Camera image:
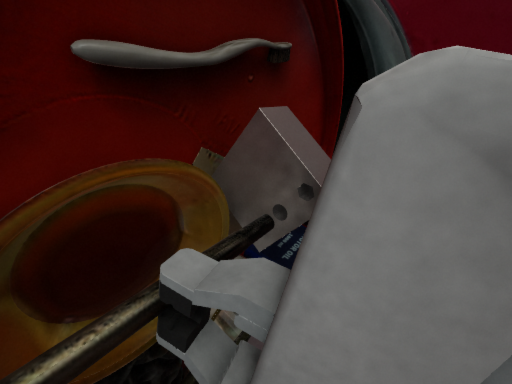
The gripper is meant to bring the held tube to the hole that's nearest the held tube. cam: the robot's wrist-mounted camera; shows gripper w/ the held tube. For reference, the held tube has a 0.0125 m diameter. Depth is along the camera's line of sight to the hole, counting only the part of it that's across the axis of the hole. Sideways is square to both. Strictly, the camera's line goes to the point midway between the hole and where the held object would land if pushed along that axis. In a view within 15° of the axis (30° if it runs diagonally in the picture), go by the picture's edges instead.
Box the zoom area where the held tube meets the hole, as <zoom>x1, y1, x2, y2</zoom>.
<zoom>220, 160, 320, 260</zoom>
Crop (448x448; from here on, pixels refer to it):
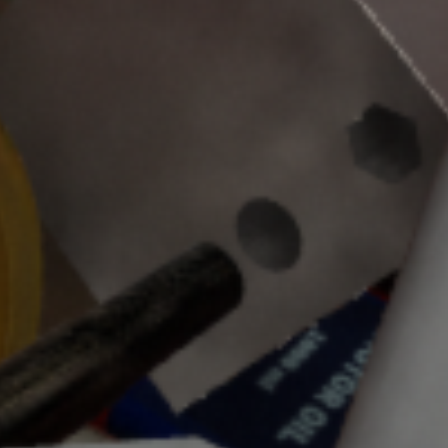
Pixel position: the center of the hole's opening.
(268, 235)
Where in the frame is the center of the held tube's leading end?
(215, 275)
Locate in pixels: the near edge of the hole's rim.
(293, 218)
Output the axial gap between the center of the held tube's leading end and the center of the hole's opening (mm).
19.8 mm
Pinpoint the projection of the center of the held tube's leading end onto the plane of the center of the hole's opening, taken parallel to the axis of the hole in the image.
(285, 229)
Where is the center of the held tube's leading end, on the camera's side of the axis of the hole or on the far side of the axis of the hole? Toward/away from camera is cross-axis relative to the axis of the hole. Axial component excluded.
camera's side
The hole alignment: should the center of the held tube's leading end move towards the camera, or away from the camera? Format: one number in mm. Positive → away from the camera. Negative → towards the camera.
3.9
